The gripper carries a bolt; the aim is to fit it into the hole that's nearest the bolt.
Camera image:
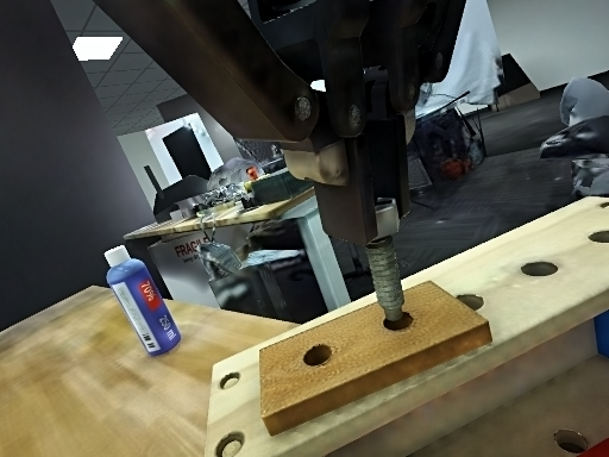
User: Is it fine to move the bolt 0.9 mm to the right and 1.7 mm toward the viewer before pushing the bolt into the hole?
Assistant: No. Tilt the bolt's back end 4.5 degrees to the left and 5.1 degrees away from the viewer, pivoting on its leading end. Then make that move, and slide it straight in.

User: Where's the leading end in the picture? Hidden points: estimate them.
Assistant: x=394, y=315

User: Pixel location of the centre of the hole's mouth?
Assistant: x=397, y=320

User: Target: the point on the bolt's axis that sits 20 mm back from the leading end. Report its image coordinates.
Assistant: x=385, y=276

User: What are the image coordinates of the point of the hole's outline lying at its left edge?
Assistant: x=383, y=324

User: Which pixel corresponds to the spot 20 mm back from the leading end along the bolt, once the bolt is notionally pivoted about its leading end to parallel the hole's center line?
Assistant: x=381, y=274

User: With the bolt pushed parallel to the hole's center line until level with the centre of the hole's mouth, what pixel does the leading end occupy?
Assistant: x=395, y=318
